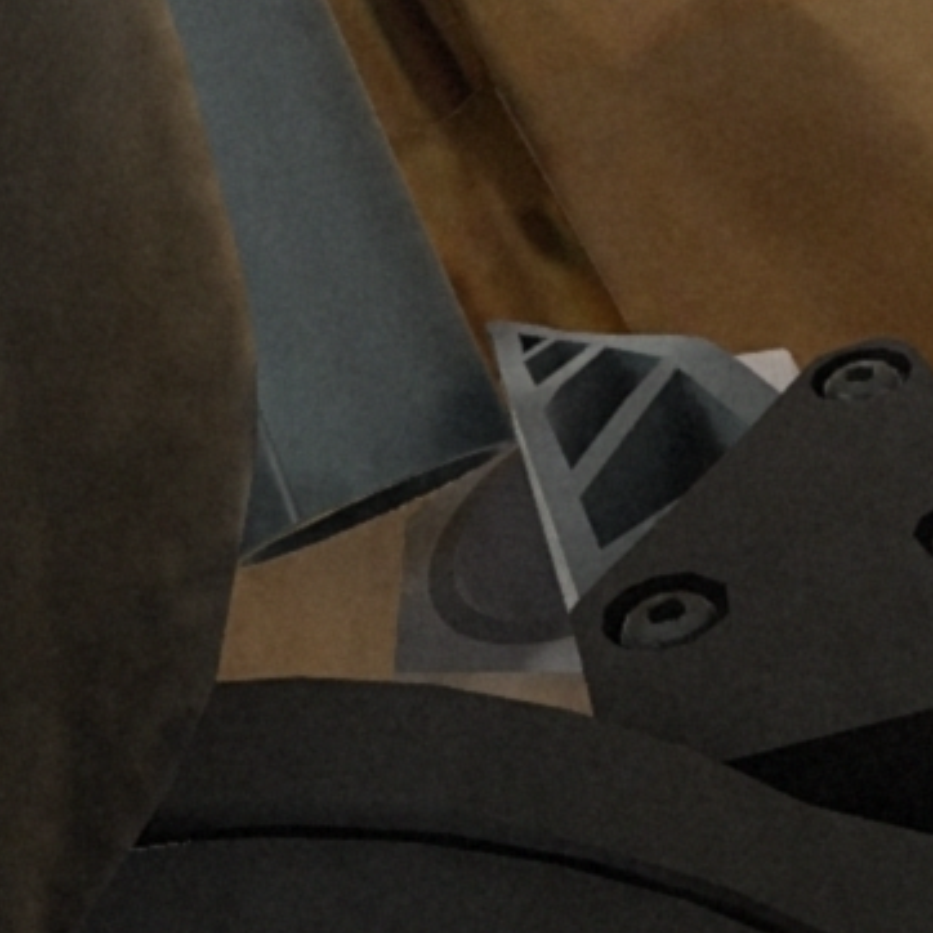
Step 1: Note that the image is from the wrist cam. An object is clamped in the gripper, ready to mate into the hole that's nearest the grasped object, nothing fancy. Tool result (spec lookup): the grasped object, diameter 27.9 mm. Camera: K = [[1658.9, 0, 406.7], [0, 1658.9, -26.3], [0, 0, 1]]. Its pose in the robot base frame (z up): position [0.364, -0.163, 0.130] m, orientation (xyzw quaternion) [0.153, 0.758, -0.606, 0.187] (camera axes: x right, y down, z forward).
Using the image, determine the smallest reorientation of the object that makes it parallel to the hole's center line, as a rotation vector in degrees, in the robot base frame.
[-32, 1, 0]
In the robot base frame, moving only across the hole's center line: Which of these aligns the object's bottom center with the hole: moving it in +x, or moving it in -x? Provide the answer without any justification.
-x
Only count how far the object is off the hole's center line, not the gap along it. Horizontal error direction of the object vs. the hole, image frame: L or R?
L
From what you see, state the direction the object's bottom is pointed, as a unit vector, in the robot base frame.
[0.01, 0.53, -0.85]
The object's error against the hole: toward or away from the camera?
Toward
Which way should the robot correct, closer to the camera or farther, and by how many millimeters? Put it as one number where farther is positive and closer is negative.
+1 mm
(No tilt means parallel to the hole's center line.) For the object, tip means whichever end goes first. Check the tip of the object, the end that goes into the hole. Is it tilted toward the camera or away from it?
Toward the camera
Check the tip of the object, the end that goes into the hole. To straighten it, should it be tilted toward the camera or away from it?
Away from it
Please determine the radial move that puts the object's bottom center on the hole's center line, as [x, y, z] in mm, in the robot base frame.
[-16.9, -4.7, 0.0]
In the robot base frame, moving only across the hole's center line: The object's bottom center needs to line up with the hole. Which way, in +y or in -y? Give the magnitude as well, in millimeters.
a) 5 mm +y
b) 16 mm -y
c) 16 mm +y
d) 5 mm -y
d
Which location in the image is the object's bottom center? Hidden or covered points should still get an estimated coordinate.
[373, 507]
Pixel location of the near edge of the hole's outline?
[654, 579]
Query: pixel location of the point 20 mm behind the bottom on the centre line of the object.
[290, 297]
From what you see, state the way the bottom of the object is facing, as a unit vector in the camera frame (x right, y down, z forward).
[0.39, 0.85, -0.35]
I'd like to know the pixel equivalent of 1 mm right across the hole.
11.0
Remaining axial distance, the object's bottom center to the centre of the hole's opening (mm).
12 mm
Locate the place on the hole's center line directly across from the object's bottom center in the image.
[540, 398]
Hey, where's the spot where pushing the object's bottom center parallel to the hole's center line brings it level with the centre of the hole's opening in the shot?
[435, 611]
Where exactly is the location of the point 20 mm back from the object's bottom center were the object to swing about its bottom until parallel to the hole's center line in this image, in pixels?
[263, 320]
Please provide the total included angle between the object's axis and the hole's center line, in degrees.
31.9
